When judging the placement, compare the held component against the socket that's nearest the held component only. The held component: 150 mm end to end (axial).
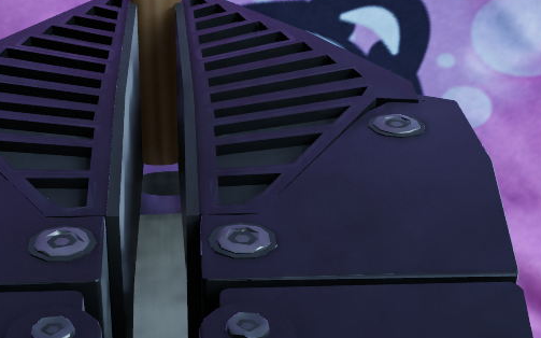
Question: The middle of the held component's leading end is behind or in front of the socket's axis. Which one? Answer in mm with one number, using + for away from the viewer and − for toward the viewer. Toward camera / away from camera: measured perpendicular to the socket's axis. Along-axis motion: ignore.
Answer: +1.7

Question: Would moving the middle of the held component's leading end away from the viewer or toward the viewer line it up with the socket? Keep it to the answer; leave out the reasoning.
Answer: Toward

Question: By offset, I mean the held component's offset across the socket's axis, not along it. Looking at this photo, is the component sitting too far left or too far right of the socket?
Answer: It's sitting too far left.

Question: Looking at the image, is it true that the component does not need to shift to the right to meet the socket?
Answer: No
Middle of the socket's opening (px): [172, 183]
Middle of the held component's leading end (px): [160, 161]
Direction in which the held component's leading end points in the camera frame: [0.02, 0.90, 0.44]
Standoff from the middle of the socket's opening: 3.0 mm
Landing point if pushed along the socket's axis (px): [161, 178]
